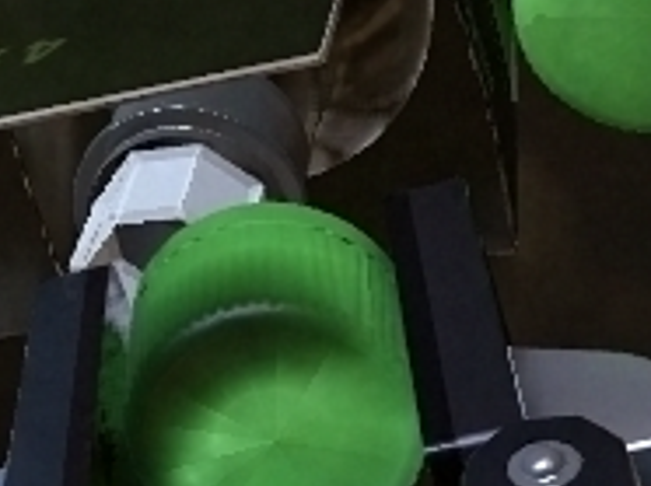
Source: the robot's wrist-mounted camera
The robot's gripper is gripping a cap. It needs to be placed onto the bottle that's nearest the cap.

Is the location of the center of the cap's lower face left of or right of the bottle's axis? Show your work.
Leading end at (271, 325), bottle at (165, 291)
Gap along the axis ≈ 17.5 mm
Pushed straight on, it lands at (292, 225)
Its miss has a component of 106.2 px right
Scale that way ≈ 9.92 px/mm
Offset = 106.2 / 9.92 = 10.7 mm
Final answer: right

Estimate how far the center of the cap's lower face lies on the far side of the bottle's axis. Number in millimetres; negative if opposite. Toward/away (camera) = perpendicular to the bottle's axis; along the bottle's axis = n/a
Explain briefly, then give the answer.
Leading end at (271, 325), bottle at (165, 291)
Gap along the axis ≈ 17.5 mm
Pushed straight on, it lands at (292, 225)
Its miss has a component of 99.5 px towards the camera
Scale that way ≈ 8.42 px/mm
Offset = 99.5 / 8.42 = 11.8 mm
Final answer: -11.8

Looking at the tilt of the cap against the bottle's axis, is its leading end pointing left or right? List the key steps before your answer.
Leading end at (271, 325)
10 mm back along its center line: (273, 390)
If it were straight, that would be at (257, 391)
The difference has a component of 15.4 px right
At about 11.74 px/mm, that's 15.4 / 11.74 = 1.3 mm
Its tail end leans asin(1.3 / 10) = 7° that way, so its leading end points left
Final answer: left
